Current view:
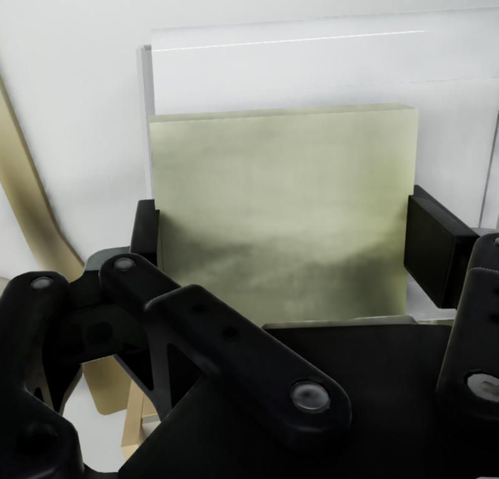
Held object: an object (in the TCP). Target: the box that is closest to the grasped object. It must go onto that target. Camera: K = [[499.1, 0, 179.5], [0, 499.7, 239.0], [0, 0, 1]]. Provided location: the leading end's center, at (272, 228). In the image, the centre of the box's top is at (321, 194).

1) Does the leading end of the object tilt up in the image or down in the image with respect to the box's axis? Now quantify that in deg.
Down, 6 degrees
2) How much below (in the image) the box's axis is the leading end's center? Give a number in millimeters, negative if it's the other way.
7
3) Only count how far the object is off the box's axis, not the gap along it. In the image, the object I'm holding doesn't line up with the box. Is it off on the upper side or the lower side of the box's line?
lower
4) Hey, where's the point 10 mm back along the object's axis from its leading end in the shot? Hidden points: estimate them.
(278, 236)
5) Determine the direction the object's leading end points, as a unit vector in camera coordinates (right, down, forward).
[0.00, -0.27, 0.96]
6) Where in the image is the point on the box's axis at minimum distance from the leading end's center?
(333, 206)
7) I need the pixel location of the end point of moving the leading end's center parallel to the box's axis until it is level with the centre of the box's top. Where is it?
(265, 214)
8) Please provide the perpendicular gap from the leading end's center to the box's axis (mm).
20 mm
